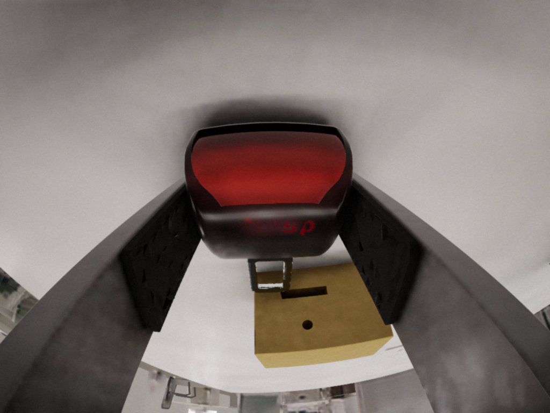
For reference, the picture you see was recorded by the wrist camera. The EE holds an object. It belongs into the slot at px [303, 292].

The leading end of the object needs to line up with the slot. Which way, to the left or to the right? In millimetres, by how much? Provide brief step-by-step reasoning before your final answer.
Leading end at (270, 290), slot at (303, 292)
Gap along the axis ≈ 10.7 mm
Pushed straight in, it lands at (272, 298)
Its miss has a component of 32.0 px to the left
Scale that way ≈ 1.76 px/mm
Offset = 32.0 / 1.76 = 18.2 mm
So: right, 18.2 mm

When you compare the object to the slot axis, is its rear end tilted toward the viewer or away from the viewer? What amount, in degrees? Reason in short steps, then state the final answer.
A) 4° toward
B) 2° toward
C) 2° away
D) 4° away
If it were straight, the object would be seen about 28° from end-on
It's seen about 30° from end-on
Its rear end leans 30 - 28 = 2° away from the viewer, so its leading end points toward the viewer
So: C

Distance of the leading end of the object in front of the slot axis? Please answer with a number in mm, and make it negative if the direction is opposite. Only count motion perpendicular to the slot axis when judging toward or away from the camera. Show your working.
Leading end at (270, 290), slot at (303, 292)
Gap along the axis ≈ 10.7 mm
Pushed straight in, it lands at (272, 298)
Its miss has a component of 2.7 px toward the viewer
Scale that way ≈ 1.56 px/mm
Offset = 2.7 / 1.56 = 1.7 mm
So: 1.7

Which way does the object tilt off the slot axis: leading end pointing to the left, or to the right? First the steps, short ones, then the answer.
Leading end at (270, 290)
50 mm back along its center line: (269, 225)
If it were straight, that would be at (256, 230)
The difference has a component of 12.8 px to the right
At about 2.63 px/mm, that's 12.8 / 2.63 = 4.9 mm
Its rear end leans asin(4.9 / 50) = 6° that way, so its leading end points to the left
So: left

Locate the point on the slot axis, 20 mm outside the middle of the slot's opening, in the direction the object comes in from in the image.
(303, 275)

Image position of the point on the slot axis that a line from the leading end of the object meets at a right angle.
(303, 283)

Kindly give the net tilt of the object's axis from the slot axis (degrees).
6°
